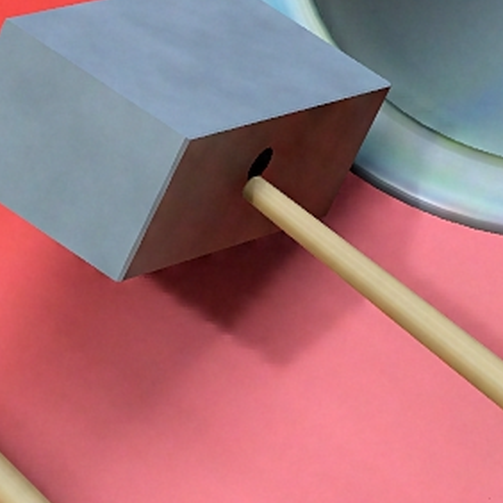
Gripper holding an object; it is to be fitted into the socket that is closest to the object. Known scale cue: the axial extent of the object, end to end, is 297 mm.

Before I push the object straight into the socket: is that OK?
Not yet. Tilt the object's rear end 5° up in the image and 4° closer to the camera, pivoting on its leading end. Shift the object 3.6 mm up in the image and 5.6 mm farther from the camera. Then push it straight in.

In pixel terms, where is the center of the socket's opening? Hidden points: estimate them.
[260, 164]

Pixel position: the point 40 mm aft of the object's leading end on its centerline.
[444, 339]

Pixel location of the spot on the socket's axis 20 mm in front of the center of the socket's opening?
[360, 231]

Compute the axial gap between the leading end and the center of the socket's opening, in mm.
2.2 mm

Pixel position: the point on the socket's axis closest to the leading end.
[271, 172]
